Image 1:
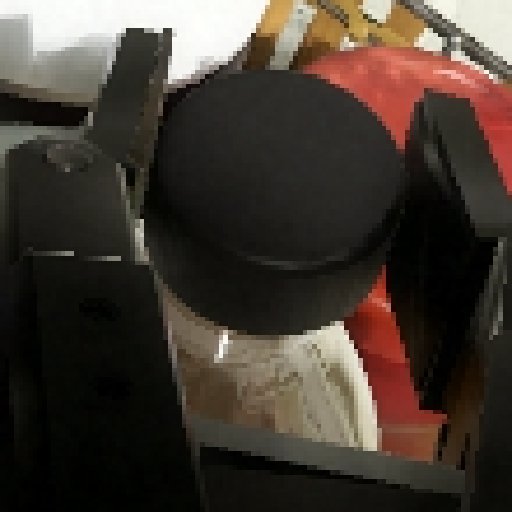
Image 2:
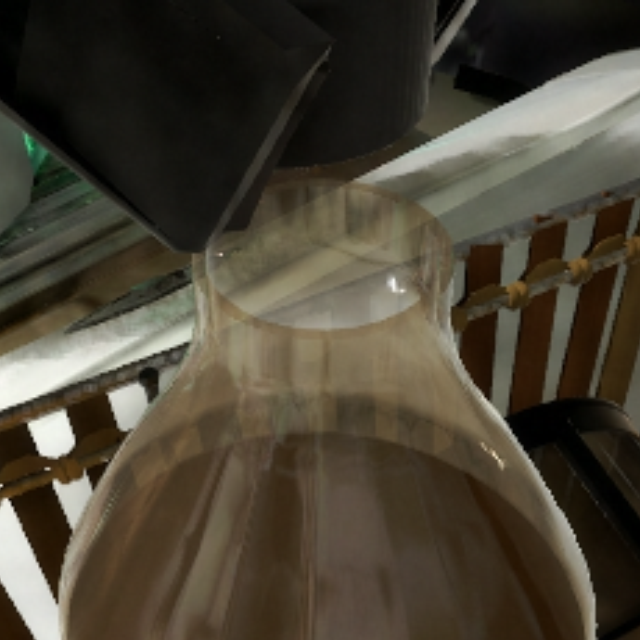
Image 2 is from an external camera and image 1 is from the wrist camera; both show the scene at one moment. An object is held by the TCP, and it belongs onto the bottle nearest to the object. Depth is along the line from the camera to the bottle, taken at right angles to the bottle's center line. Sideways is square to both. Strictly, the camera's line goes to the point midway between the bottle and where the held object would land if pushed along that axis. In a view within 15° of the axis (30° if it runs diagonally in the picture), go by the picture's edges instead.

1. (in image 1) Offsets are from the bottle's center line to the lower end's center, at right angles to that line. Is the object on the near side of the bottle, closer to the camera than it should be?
Yes
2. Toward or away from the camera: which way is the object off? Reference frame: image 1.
Toward the camera
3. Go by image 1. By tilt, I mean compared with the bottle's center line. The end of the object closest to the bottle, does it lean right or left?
It leans right.
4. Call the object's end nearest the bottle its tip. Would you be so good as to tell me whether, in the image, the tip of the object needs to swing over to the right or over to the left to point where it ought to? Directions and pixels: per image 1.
It needs to swing 5.8° over to the left.
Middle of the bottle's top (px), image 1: x=242, y=248
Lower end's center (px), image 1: x=265, y=228
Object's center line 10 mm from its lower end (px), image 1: x=279, y=179
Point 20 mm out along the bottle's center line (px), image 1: x=285, y=159
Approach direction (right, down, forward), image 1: [-0.25, 0.68, 0.69]
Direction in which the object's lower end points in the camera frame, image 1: [-0.15, 0.71, 0.69]
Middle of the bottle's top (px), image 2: x=323, y=252
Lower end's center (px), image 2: x=262, y=92
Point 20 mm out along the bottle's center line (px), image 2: x=327, y=57
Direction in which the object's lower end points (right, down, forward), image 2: [0.00, 0.73, 0.68]
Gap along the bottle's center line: 15 mm
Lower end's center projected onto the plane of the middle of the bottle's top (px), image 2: x=266, y=230
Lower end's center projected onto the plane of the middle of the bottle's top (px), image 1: x=233, y=292
